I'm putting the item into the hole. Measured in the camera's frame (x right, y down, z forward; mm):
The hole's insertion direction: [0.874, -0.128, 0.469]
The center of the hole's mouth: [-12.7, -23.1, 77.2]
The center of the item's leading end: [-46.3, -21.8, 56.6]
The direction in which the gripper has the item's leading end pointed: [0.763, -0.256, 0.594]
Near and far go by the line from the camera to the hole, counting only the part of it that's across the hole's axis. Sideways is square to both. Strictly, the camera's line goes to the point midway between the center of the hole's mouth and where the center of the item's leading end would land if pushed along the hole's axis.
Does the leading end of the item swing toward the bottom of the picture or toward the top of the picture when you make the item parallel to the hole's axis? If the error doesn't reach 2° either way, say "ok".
Down
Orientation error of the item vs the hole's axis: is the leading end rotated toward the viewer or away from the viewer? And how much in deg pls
Away, 11.1°
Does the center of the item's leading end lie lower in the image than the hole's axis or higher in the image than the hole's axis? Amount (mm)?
Higher, 4 mm
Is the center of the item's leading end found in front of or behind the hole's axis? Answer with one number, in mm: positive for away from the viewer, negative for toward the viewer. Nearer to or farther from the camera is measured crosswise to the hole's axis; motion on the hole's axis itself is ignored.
-1
